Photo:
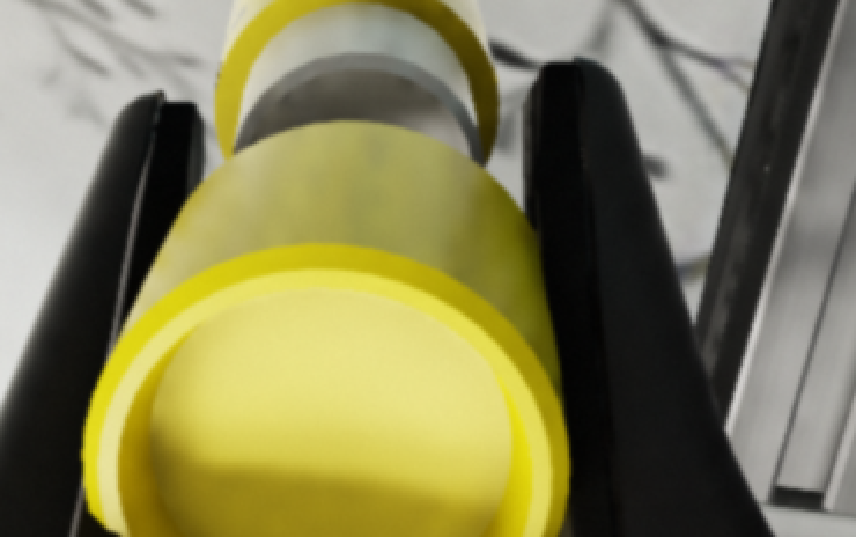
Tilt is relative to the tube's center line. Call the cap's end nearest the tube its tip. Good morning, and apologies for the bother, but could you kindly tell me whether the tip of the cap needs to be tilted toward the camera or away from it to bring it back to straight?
Toward
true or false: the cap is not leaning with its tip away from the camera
false
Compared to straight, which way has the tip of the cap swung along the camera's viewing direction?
Away from the camera
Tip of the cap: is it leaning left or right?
Right.
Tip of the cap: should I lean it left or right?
Left.
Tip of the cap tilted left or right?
Right
